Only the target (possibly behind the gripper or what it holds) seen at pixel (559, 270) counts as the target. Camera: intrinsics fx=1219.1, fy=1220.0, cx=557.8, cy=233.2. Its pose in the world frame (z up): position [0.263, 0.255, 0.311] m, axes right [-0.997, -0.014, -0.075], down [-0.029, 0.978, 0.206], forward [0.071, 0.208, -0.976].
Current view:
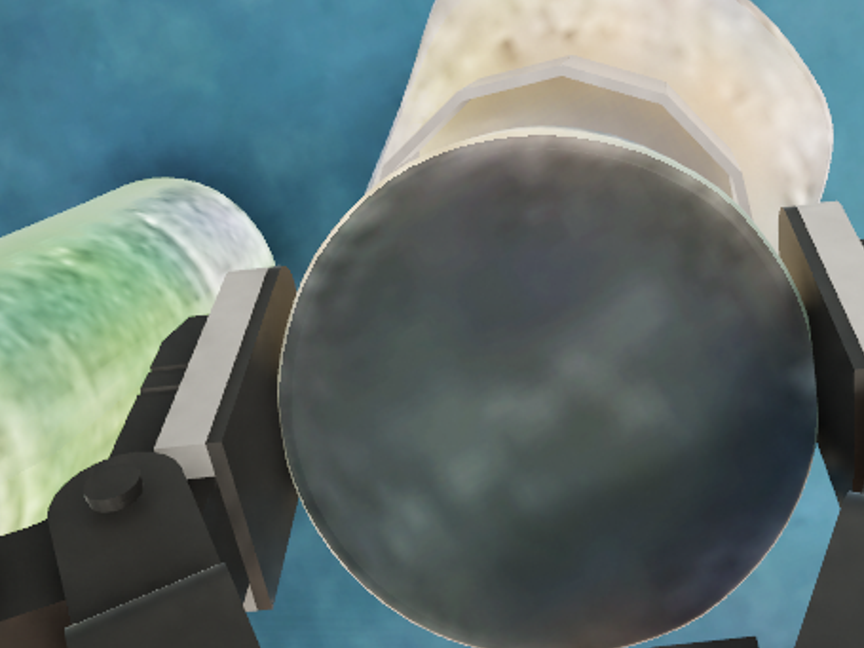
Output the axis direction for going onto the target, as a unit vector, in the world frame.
[0.00, 0.00, -1.00]
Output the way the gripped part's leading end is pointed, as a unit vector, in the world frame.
[0.07, 0.09, -0.99]
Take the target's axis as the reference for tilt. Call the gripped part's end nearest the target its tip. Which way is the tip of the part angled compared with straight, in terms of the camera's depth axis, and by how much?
Away from the camera, 6°
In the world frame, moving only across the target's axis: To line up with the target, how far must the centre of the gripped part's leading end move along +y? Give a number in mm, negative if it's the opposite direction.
-10.1
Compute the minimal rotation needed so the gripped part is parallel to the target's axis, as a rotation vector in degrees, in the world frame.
[-5, 4, 0]
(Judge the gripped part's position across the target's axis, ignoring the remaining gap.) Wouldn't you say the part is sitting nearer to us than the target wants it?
No
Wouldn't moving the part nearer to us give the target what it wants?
Yes
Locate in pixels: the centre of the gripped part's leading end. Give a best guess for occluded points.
(549, 356)
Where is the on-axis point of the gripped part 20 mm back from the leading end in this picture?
(547, 393)
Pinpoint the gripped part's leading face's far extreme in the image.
(488, 570)
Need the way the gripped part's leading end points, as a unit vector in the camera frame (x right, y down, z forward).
[0.00, -0.11, 0.99]
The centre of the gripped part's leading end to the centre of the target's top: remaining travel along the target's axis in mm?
Can't tell exactly from nearly end-on: about 0 to 14 mm. A side view would settle it.
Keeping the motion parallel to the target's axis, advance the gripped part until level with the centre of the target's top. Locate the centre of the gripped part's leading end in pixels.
(553, 341)
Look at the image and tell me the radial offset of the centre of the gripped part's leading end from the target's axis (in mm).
10.1 mm
